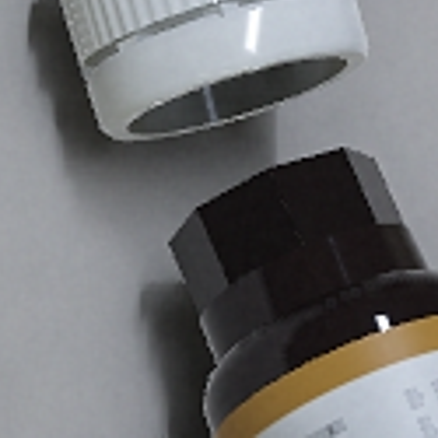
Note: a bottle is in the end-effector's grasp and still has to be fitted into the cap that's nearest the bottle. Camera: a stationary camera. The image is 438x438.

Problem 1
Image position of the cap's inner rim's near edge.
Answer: (231, 76)
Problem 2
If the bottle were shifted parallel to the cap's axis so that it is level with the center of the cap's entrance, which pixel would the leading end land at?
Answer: (238, 94)
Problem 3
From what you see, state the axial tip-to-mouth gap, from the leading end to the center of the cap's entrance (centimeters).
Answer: 0.89 cm
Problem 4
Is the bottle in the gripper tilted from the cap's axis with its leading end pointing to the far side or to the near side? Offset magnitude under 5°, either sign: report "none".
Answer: far side
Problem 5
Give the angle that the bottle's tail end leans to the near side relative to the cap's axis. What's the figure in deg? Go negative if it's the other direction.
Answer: 6.4
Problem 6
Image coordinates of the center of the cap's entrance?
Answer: (237, 95)
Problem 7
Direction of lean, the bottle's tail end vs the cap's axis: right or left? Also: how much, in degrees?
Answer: right, 6.6°
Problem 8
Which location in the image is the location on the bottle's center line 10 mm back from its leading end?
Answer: (320, 310)
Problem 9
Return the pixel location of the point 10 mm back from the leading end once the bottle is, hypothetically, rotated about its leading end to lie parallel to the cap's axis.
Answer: (307, 317)
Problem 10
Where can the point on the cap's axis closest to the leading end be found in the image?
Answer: (269, 200)
